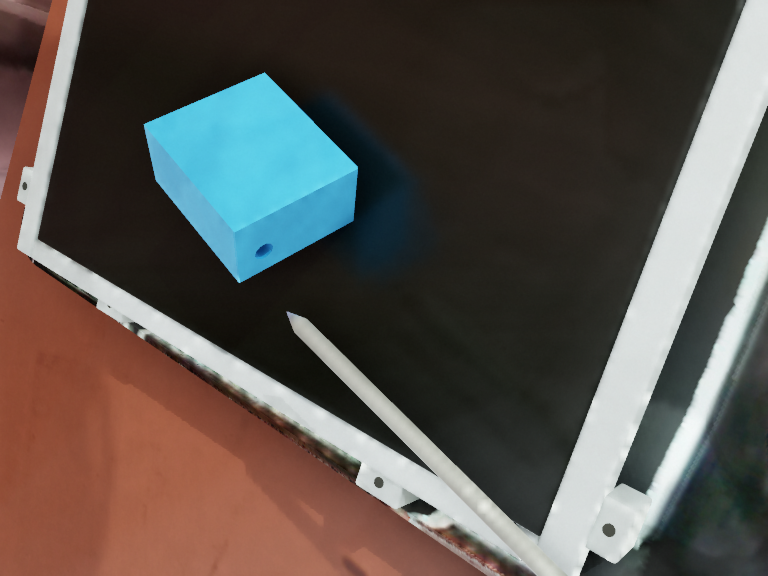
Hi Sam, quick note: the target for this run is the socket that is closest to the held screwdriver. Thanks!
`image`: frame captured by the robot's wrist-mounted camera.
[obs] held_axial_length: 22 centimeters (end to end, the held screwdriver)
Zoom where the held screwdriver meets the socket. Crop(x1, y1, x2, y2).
crop(160, 180, 380, 400)
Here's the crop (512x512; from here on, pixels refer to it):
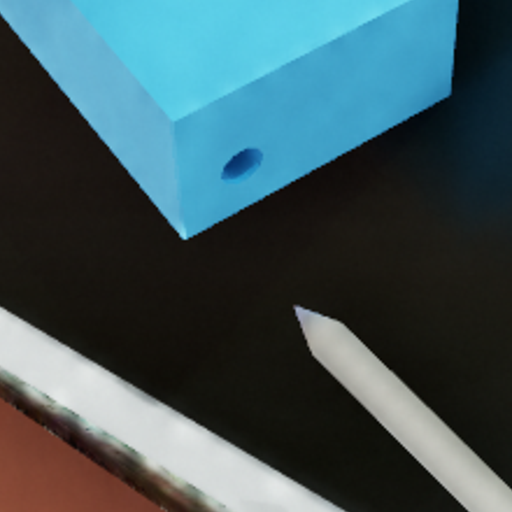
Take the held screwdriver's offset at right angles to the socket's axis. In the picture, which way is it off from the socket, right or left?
left
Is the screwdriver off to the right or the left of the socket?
It's off to the left.
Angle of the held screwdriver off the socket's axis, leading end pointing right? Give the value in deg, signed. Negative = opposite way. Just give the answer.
-5
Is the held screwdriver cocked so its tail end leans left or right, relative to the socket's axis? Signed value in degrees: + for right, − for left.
5
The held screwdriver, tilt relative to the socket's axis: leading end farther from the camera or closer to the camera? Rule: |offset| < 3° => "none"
none
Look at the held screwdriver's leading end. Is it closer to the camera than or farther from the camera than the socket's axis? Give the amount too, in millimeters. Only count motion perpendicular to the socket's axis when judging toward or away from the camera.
4.2 mm closer
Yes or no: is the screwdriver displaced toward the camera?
Yes
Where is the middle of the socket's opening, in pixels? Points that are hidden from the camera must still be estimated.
[242, 166]
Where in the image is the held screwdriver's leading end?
[293, 304]
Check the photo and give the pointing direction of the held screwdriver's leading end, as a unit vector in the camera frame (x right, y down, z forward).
[-0.69, -0.63, 0.37]
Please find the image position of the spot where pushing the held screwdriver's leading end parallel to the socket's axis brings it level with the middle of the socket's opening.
[191, 182]
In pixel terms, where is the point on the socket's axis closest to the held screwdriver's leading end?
[343, 285]
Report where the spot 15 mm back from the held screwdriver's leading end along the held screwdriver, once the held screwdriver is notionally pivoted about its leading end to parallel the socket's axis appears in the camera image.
[372, 400]
